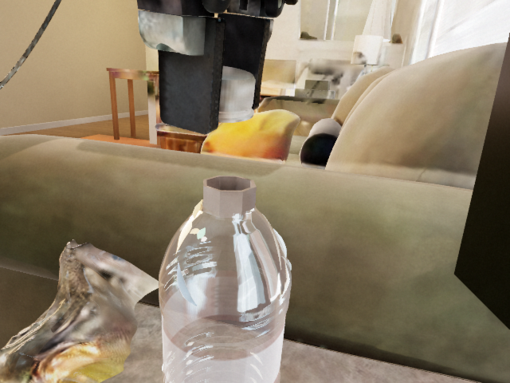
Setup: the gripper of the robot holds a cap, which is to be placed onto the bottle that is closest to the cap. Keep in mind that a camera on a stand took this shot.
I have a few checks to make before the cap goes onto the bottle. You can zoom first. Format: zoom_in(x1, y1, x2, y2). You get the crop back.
zoom_in(150, 80, 300, 230)
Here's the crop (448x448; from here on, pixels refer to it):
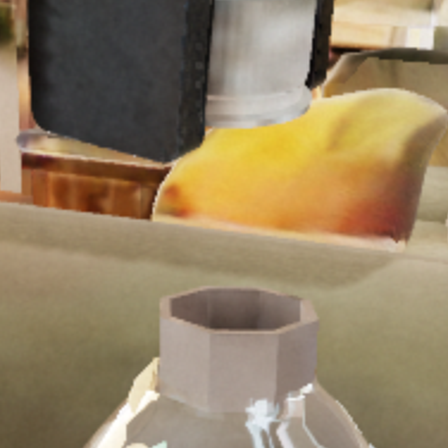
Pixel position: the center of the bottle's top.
(238, 308)
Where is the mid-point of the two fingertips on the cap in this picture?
(196, 106)
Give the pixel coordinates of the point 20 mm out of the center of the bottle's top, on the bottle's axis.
(243, 173)
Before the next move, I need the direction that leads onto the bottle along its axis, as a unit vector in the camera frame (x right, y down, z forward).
[-0.06, 0.94, 0.33]
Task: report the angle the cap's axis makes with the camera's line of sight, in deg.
73
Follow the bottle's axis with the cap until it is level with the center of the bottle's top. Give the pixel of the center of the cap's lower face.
(197, 302)
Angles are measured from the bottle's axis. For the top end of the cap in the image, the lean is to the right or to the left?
right
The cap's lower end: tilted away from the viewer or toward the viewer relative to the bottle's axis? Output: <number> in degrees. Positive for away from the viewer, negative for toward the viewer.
11
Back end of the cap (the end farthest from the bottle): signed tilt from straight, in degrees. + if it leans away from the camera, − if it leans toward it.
-11°
